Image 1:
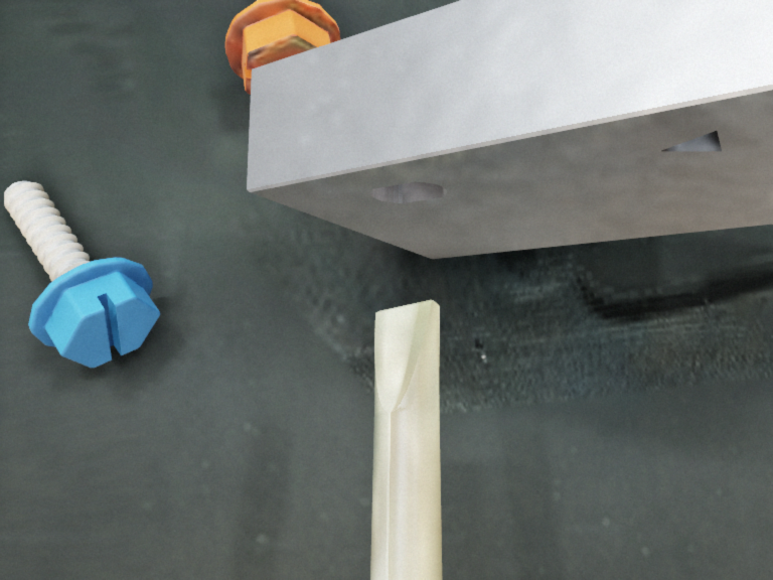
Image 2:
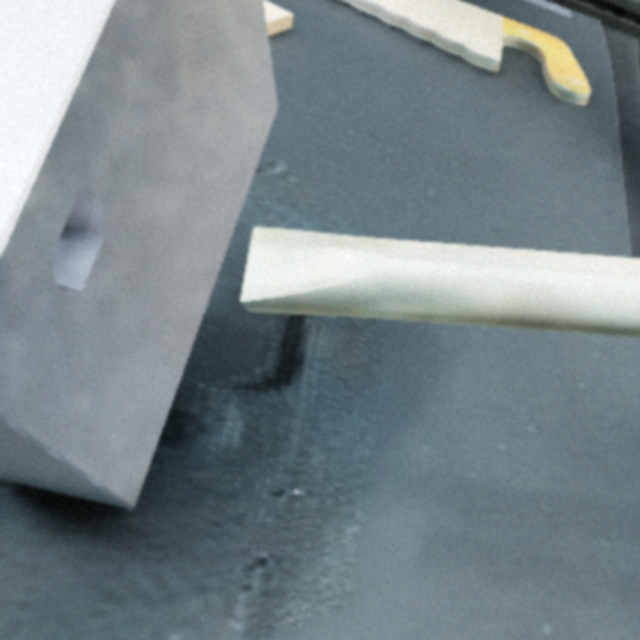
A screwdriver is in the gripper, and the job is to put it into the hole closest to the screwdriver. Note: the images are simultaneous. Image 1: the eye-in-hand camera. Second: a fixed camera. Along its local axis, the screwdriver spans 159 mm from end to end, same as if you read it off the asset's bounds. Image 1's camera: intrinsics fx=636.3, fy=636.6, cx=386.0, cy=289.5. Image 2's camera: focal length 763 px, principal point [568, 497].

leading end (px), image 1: [407, 307]
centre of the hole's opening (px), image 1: [408, 193]
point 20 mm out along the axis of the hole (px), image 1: [408, 292]
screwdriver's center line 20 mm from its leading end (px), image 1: [406, 413]
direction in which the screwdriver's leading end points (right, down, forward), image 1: [0.02, -0.92, 0.40]
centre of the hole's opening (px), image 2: [80, 244]
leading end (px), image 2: [249, 269]
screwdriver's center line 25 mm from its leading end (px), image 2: [420, 282]
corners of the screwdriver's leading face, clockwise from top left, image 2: [251, 224], [259, 237], [246, 313], [237, 301]
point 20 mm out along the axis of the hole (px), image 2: [224, 287]
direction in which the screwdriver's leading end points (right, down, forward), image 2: [-1.00, -0.07, -0.02]
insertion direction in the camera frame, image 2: [-0.94, -0.25, -0.21]
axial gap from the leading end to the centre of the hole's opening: 23 mm
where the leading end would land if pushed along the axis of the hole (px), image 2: [76, 216]
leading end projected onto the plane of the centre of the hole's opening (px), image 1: [407, 186]
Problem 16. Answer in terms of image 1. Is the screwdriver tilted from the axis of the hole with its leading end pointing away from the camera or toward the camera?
away
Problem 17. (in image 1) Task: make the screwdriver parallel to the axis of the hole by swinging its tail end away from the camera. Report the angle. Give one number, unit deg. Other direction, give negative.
15
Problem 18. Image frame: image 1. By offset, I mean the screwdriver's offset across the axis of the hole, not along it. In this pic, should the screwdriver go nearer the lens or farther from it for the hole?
Farther
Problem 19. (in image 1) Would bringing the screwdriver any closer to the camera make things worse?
Yes
